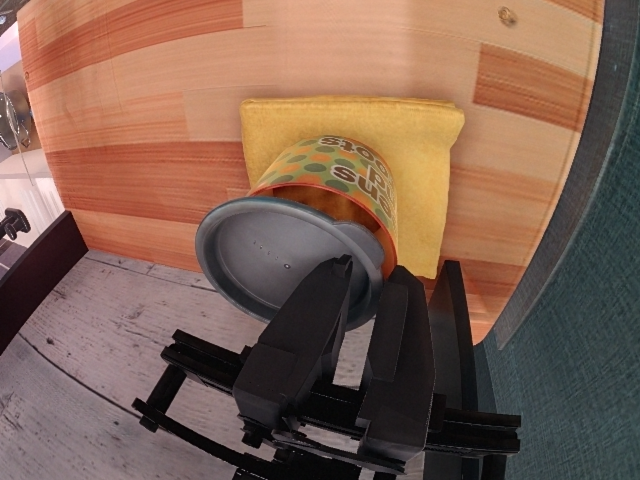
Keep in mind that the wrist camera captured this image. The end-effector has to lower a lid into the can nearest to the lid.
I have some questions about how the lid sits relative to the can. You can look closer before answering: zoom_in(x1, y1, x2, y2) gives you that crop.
zoom_in(90, 80, 430, 420)
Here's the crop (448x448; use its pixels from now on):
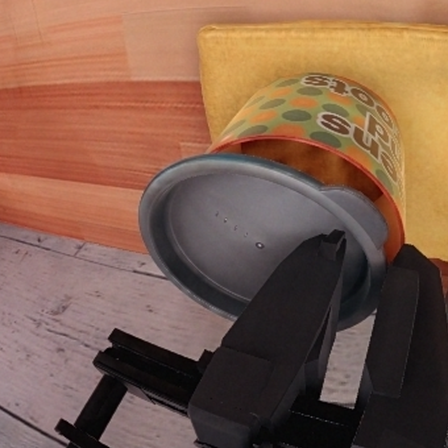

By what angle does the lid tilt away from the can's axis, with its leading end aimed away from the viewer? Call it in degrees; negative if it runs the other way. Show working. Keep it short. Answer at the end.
If it were straight, the lid would be seen about 46° from end-on
It's seen about 52° from end-on
Its rear end leans 52 - 46 = 6° away from the viewer, so its leading end points toward the viewer
=> -6

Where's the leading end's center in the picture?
[262, 248]

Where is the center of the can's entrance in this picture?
[286, 241]

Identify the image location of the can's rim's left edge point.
[182, 200]

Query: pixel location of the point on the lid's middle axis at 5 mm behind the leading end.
[256, 262]

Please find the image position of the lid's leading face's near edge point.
[289, 170]

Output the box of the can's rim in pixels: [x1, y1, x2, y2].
[182, 138, 400, 312]

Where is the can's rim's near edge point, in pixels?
[324, 148]

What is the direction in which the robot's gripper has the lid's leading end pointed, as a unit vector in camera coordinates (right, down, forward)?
[0.23, -0.67, 0.71]

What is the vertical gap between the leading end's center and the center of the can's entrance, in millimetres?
5.7

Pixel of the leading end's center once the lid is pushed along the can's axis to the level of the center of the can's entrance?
[267, 234]
